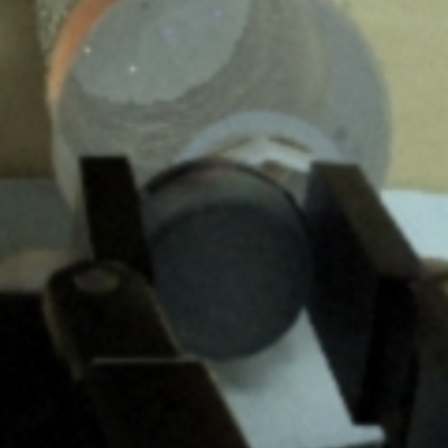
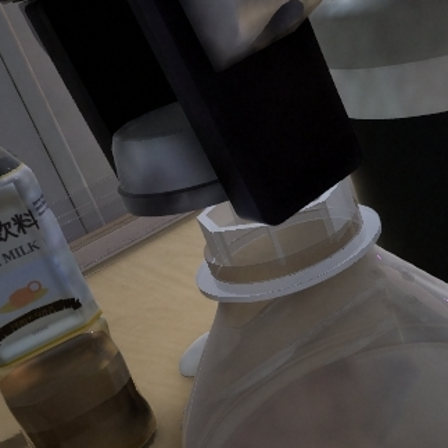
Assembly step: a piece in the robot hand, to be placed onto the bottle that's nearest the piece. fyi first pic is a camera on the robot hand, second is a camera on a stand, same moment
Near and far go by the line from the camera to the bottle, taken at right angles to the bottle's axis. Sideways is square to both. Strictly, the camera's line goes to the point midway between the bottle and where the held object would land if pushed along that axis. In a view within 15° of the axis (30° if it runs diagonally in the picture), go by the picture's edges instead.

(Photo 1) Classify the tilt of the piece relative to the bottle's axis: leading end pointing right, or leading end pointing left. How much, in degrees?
0.6° left
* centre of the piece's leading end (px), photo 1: (210, 251)
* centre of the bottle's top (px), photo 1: (269, 226)
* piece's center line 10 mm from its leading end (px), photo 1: (222, 277)
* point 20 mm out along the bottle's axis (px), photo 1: (300, 279)
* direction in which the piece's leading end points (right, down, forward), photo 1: [-0.01, -0.26, 0.97]
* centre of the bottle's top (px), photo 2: (271, 195)
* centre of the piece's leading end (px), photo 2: (217, 177)
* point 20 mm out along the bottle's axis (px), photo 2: (227, 77)
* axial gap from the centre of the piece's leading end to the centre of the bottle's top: 0.004 m
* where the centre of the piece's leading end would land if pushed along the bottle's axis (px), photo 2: (225, 198)
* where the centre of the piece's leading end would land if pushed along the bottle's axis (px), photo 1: (206, 242)
